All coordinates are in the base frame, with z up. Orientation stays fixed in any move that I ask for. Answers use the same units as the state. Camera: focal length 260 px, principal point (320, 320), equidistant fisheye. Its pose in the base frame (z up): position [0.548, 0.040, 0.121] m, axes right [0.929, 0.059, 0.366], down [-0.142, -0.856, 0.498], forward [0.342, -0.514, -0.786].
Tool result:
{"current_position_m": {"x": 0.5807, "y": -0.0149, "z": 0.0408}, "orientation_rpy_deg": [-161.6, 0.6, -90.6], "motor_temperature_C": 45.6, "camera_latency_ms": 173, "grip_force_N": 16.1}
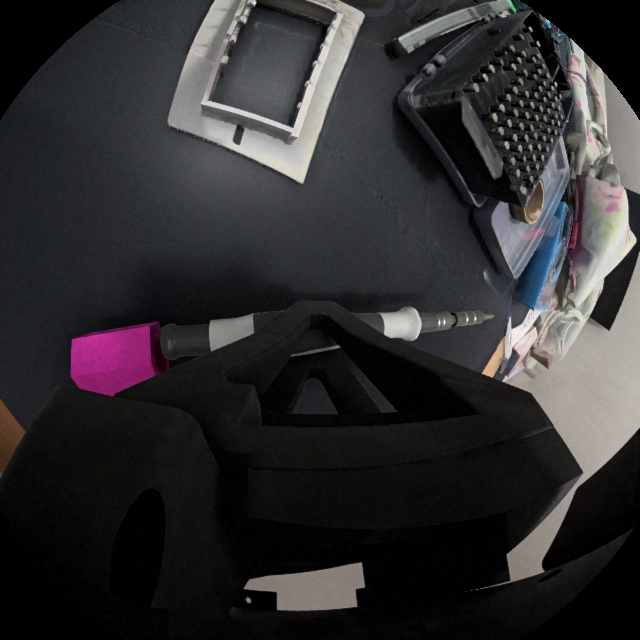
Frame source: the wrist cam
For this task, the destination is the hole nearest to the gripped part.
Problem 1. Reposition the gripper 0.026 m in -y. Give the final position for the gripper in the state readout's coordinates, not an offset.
{"x": 0.5807, "y": -0.0409, "z": 0.0408}
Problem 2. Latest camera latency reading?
173 ms
